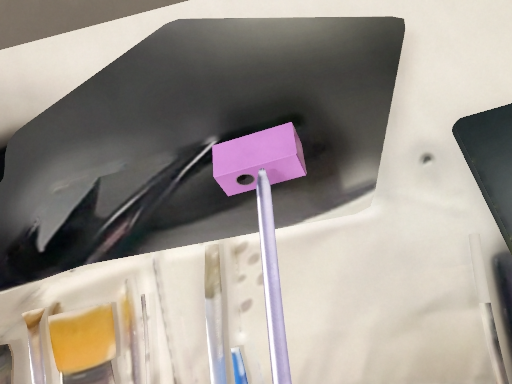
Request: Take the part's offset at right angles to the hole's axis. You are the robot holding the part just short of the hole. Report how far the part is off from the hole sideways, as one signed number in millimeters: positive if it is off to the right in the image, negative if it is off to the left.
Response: +6.6 mm
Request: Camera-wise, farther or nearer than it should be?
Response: Nearer
